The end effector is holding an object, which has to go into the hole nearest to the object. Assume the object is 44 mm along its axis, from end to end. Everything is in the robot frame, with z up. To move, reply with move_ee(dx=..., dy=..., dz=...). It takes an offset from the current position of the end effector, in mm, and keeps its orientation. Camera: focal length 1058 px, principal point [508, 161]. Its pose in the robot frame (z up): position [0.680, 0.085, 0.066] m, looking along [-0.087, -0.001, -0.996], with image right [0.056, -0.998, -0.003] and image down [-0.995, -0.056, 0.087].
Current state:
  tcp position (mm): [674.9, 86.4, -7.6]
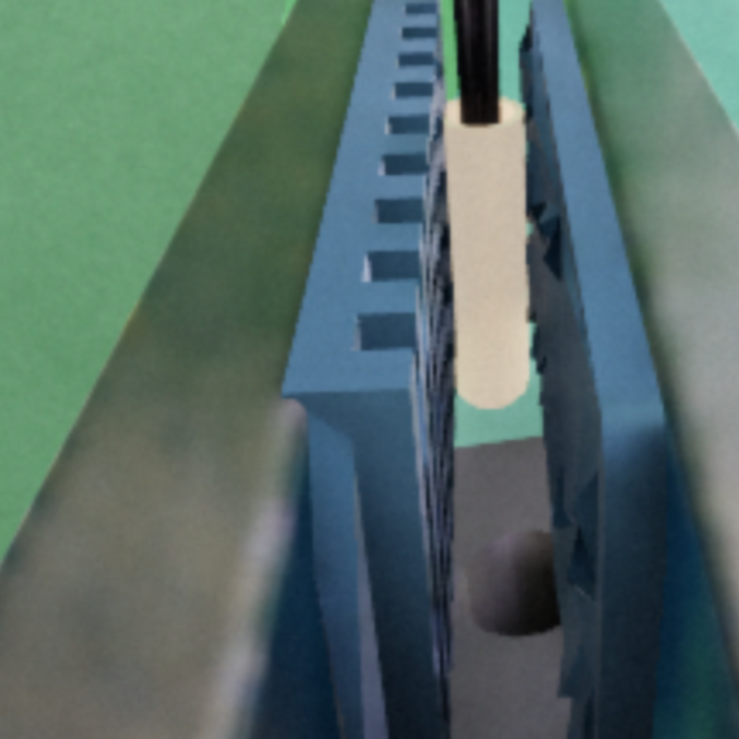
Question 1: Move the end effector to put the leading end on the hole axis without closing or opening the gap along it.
move_ee(dx=0.3, dy=0.0, dz=-0.9)
